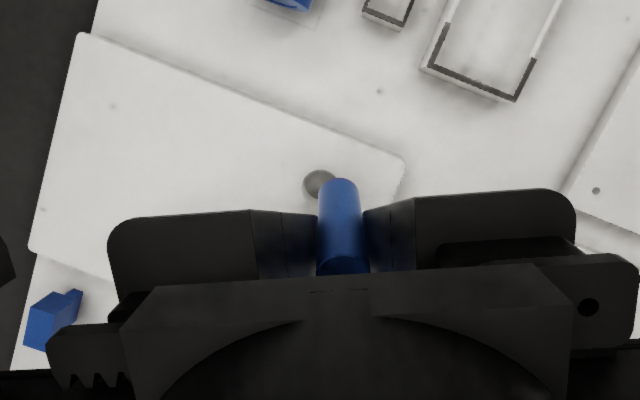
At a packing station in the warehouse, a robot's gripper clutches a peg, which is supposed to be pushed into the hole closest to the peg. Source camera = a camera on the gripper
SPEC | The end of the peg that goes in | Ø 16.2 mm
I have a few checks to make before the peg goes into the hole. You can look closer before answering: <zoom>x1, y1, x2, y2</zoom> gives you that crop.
<zoom>230, 120, 430, 320</zoom>
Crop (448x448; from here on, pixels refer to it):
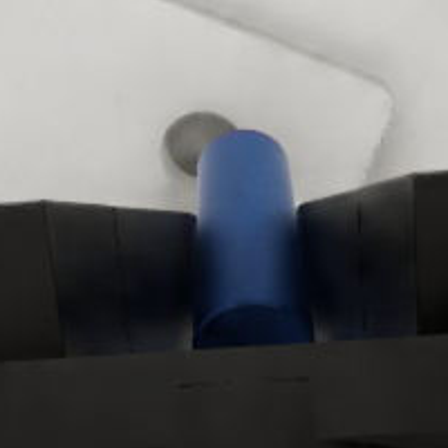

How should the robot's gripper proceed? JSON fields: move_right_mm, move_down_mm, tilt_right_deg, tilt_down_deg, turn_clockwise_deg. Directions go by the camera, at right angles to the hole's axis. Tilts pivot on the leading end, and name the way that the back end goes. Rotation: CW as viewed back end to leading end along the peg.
{"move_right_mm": -8.4, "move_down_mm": 2.0, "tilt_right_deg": -2, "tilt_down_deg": -15, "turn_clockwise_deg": 0}

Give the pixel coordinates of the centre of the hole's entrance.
(202, 153)

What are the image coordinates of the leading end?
(243, 168)

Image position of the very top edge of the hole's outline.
(202, 111)

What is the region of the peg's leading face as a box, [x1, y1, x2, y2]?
[198, 127, 289, 207]

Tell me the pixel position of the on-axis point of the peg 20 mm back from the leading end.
(245, 228)

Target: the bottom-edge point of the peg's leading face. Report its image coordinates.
(242, 208)

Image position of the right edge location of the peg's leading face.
(289, 168)

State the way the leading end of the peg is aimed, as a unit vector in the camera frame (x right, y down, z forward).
[0.02, -0.48, 0.88]

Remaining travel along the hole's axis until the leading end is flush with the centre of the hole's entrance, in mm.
Unclear when looking along the axis: probably 7 to 27 mm. A look from the side would help.

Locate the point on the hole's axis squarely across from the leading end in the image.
(195, 179)

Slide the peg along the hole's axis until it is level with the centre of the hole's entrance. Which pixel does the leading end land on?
(244, 144)

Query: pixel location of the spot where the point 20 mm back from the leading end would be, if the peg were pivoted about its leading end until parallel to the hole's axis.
(241, 197)

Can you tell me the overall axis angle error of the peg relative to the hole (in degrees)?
15
